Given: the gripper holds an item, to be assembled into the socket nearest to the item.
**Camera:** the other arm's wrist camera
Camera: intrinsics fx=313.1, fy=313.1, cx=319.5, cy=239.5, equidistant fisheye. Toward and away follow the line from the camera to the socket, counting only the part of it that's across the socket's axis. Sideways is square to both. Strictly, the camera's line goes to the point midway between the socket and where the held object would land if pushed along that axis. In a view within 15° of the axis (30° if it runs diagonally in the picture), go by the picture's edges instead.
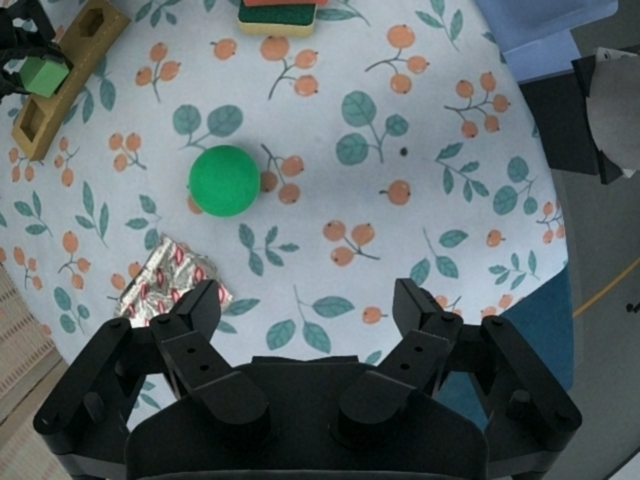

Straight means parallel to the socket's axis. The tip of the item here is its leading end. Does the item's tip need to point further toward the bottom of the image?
No
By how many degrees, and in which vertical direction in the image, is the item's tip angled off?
7.6° down
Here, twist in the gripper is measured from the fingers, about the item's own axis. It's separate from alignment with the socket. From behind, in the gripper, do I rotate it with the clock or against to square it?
with
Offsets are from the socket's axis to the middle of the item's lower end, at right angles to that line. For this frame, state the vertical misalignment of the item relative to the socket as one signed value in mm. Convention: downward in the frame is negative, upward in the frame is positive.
-4.2 mm
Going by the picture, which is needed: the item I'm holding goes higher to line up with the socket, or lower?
higher
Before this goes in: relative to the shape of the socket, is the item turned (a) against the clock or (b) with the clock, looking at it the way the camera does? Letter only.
b
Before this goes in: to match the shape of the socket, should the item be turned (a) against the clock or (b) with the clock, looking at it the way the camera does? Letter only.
a
